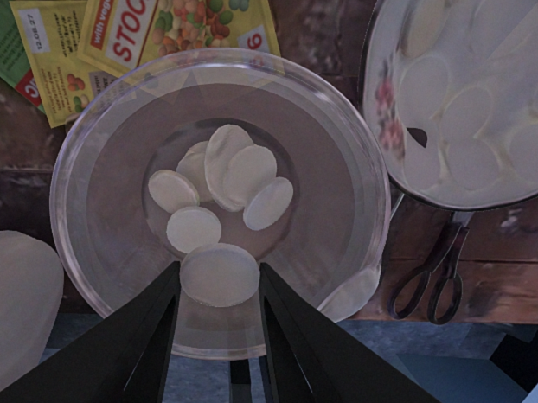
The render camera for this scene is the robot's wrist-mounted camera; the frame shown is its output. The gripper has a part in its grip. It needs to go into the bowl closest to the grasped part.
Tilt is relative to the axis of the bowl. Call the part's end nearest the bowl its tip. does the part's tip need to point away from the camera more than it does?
yes
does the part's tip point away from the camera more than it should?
no
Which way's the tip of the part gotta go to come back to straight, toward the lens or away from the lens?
Away
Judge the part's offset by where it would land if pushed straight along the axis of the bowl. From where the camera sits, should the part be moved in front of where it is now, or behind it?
in front
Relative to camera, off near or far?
Far
